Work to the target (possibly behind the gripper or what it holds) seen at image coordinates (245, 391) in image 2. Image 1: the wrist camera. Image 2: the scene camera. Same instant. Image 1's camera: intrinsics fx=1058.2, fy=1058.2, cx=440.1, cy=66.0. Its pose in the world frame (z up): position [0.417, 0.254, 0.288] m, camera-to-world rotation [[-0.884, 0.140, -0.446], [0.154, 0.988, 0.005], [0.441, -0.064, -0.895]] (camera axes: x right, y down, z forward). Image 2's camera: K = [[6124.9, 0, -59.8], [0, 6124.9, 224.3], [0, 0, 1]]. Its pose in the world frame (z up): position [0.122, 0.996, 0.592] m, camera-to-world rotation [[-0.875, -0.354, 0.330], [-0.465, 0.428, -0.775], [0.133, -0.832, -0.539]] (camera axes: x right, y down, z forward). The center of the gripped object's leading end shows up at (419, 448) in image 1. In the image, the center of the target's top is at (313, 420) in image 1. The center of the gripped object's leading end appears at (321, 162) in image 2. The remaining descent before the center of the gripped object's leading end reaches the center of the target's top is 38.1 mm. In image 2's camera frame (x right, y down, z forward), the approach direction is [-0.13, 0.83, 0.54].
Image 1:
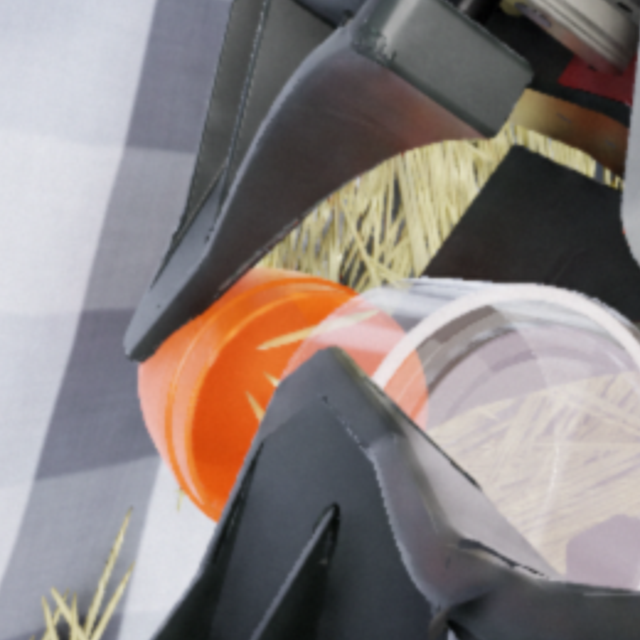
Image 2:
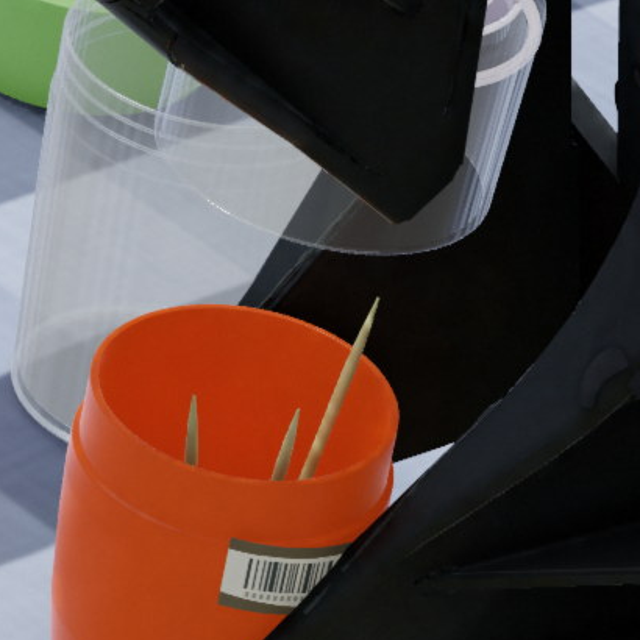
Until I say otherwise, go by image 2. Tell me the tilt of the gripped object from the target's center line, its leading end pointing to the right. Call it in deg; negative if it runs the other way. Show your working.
Leading end at (321, 162)
10 mm back along its center line: (338, 101)
If it were straight, that would be at (333, 102)
The difference has a component of 4.1 px to the right
At about 7.25 px/mm, that's 4.1 / 7.25 = 0.6 mm
Its back end leans asin(0.6 / 10) = 3° that way, so its leading end points to the left
Answer: -3
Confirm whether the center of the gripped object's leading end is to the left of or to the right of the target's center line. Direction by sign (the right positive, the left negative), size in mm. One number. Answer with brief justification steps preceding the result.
Leading end at (321, 162), target at (245, 391)
Gap along the axis ≈ 38.1 mm
Pushed straight on, it lands at (277, 386)
Its miss has a component of 30.6 px to the right
Scale that way ≈ 7.04 px/mm
Offset = 30.6 / 7.04 = 4.3 mm
Answer: 4.3
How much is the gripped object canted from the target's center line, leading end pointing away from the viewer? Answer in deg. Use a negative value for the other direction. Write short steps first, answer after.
If it were straight, the gripped object would be seen about 59° from end-on
It's seen about 61° from end-on
Its back end leans 61 - 59 = 2° away from the viewer, so its leading end points toward the viewer
Answer: -2
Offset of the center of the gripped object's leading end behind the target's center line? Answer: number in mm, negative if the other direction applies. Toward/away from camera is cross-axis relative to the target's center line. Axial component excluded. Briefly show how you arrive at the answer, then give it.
Image 2: leading end at (321, 162), target at (245, 391)
Image 1: leading end at (419, 448), target at (313, 420)
Let g be the gap along the axis, d the offset away from image 2's camera, and s the offset to the right in image 2
s ≈ 4.3 mm
In image 2 it looks 33.2 mm out along the axis: 0.83 g + 0.55 d = 33.2
In image 1 it looks 14.8 mm out along the axis: 0.41 g - 0.84 d + 0.36 s = 14.8
Solving: g = 38.1 mm, d = 2.8 mm
Answer: 2.8
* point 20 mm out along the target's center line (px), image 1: (356, 450)
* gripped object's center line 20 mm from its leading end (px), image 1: (490, 478)
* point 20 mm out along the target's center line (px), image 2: (267, 275)
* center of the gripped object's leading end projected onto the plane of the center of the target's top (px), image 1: (327, 392)
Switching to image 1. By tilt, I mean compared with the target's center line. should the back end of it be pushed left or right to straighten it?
left
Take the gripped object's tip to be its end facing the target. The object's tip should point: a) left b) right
b
